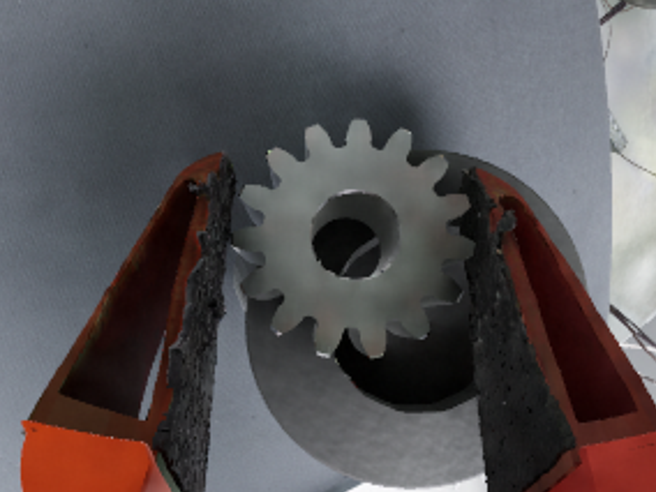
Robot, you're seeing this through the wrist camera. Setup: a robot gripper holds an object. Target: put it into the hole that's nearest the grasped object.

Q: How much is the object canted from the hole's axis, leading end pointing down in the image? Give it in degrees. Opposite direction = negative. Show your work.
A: Leading end at (345,252)
20 mm back along its center line: (353,239)
If it were straight, that would be at (347,233)
The difference has a component of 5.4 px down in the image
At about 5.47 px/mm, that's 5.4 / 5.47 = 1.0 mm
Its back end leans asin(1.0 / 20) = 3° that way, so its leading end points up in the image
So: -3

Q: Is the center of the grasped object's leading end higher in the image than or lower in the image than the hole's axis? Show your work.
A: Leading end at (345,252), hole at (426,316)
Gap along the axis ≈ 4.2 mm
Pushed straight in, it lands at (345,255)
Its miss has a component of 65.8 px up in the image
Scale that way ≈ 4.47 px/mm
Offset = 65.8 / 4.47 = 14.7 mm
So: Higher

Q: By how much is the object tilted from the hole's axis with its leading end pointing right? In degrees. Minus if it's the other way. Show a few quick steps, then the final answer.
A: Leading end at (345,252)
20 mm back along its center line: (353,239)
If it were straight, that would be at (347,233)
The difference has a component of 5.7 px right
At about 5.64 px/mm, that's 5.7 / 5.64 = 1.0 mm
Its back end leans asin(1.0 / 20) = 3° that way, so its leading end points left
So: -3

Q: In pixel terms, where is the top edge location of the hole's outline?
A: (420,221)

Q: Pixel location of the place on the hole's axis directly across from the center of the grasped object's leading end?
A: (429,315)
